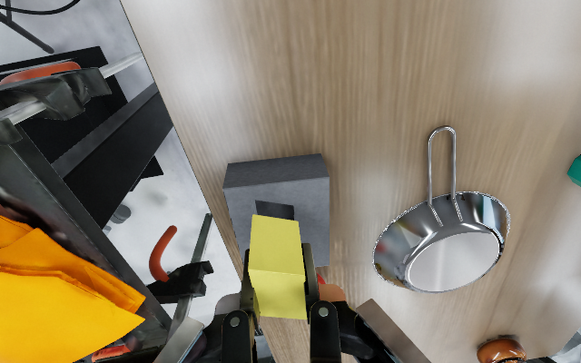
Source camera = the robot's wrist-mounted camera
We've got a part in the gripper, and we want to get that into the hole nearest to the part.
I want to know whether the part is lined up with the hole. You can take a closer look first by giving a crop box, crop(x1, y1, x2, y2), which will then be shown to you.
crop(150, 143, 370, 363)
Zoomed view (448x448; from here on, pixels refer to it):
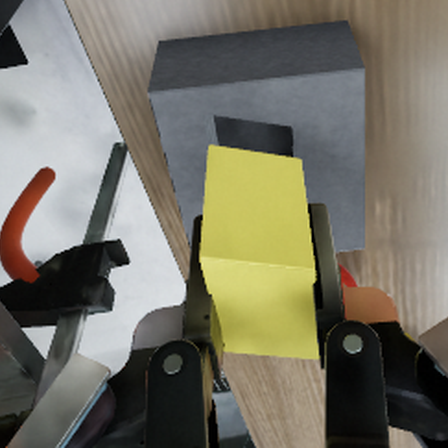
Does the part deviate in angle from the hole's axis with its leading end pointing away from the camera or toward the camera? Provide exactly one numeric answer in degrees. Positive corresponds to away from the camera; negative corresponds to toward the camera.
0
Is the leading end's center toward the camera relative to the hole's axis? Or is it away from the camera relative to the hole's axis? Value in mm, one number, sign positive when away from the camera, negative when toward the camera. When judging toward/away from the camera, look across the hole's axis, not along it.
-8
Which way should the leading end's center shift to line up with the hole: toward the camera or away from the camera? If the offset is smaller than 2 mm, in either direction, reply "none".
away
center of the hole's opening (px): [254, 165]
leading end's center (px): [262, 197]
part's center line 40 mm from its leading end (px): [266, 313]
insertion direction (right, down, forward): [-0.08, -0.56, 0.83]
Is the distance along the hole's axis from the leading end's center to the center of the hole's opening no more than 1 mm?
no
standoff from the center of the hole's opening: 24 mm
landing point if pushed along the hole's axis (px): [259, 148]
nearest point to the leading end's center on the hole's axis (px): [256, 216]
